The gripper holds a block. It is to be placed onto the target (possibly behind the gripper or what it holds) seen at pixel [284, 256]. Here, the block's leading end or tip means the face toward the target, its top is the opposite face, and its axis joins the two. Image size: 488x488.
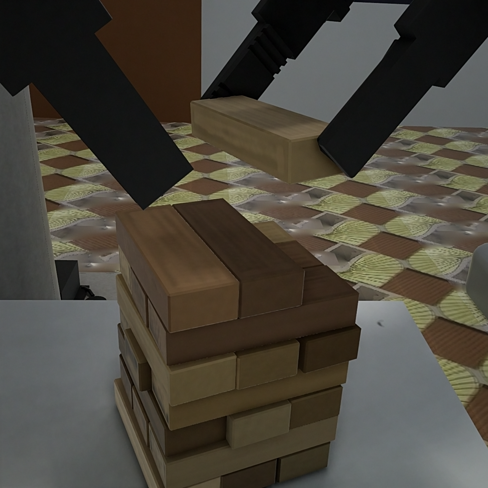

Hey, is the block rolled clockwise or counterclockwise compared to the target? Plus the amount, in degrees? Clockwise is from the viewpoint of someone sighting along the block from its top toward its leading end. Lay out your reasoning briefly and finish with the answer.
Across its leading end, its midline runs from [233, 157] to [289, 147]
Matched to the target, that would run from [231, 156] to [290, 148]
So it's rolled about 6° counterclockwise
Answer: Counterclockwise, 6°
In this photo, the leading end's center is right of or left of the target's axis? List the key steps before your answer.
Leading end at [261, 152], target at [284, 256]
Gap along the axis ≈ 39.8 mm
Pushed straight on, it lands at [256, 257]
Its miss has a component of 27.2 px left
Scale that way ≈ 2.71 px/mm
Offset = 27.2 / 2.71 = 10.0 mm
Answer: Left
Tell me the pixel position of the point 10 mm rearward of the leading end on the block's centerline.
[261, 123]
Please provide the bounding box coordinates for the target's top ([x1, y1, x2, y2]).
[243, 239, 326, 274]
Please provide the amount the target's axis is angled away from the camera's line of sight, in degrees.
64°
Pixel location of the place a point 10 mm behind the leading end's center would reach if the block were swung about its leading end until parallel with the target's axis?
[263, 123]
